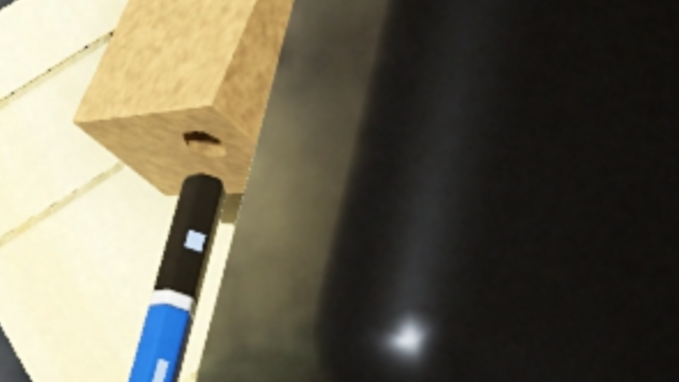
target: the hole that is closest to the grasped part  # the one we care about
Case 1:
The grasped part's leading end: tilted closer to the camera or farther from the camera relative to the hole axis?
Farther

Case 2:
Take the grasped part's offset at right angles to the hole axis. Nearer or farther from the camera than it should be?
nearer

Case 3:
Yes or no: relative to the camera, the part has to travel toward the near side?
No

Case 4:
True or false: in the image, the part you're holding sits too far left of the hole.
False

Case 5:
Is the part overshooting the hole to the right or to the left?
right
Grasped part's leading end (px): [206, 178]
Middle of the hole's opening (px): [204, 143]
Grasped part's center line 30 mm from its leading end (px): [164, 337]
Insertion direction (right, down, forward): [0.39, -0.87, 0.29]
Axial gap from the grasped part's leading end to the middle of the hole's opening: 8.9 mm
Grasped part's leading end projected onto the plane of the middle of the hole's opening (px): [225, 135]
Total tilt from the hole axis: 8 degrees
